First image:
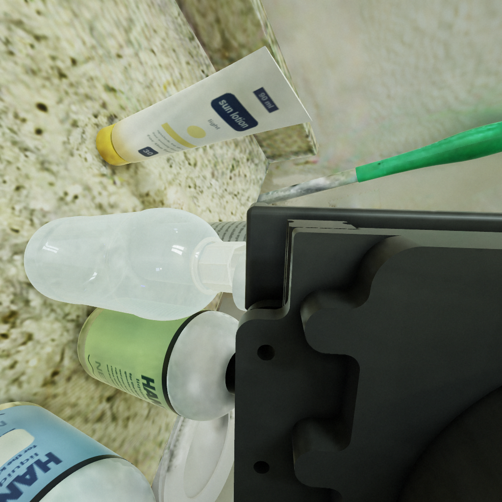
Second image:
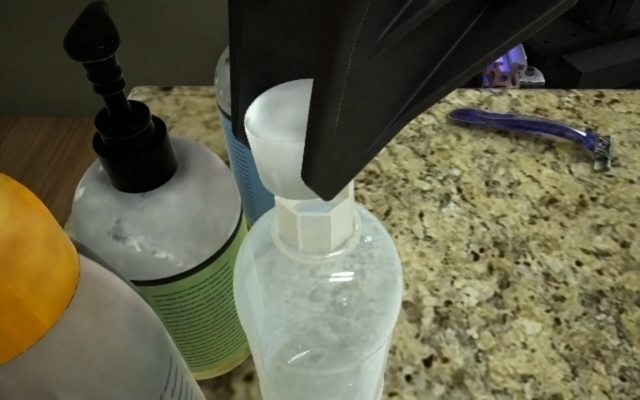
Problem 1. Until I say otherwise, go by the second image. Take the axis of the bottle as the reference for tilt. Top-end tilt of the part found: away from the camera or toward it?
The top end is tilted 4° away from the camera.
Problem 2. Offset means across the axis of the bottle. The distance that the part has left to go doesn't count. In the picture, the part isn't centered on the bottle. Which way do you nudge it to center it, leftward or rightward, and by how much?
Rightward, 1.0 mm
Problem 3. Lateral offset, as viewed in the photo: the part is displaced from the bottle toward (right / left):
Left
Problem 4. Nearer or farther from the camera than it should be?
farther
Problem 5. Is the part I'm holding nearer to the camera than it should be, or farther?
It's farther than it should be.
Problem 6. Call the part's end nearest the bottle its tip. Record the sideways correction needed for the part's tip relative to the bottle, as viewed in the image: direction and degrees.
Left, 8°
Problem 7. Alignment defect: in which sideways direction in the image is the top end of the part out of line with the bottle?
Left
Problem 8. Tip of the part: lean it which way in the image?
Left
